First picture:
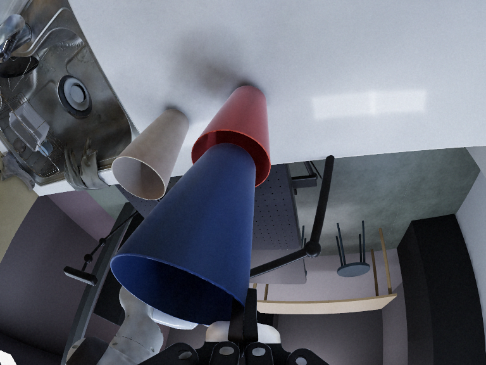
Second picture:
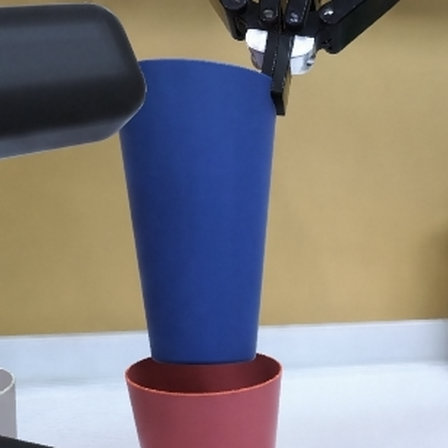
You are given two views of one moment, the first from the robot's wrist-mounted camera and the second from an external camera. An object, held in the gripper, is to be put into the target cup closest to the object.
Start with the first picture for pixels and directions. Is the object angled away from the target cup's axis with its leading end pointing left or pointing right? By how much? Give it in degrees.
4° right
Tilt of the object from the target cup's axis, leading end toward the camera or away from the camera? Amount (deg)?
11° away
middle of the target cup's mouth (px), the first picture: (229, 163)
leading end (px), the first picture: (228, 166)
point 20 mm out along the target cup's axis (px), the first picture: (226, 176)
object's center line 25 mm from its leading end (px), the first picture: (223, 179)
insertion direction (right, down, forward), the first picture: [0.15, -0.73, 0.67]
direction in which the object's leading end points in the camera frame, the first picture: [0.17, -0.58, 0.80]
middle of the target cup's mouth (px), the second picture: (205, 370)
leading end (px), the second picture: (204, 360)
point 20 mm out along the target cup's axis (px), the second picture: (203, 337)
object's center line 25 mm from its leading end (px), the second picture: (203, 317)
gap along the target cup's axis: 5.8 mm
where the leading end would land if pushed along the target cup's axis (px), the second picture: (205, 369)
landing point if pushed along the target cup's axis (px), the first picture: (229, 163)
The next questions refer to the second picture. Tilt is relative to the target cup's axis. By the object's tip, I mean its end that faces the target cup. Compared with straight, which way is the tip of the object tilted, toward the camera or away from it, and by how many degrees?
Toward the camera, 11°
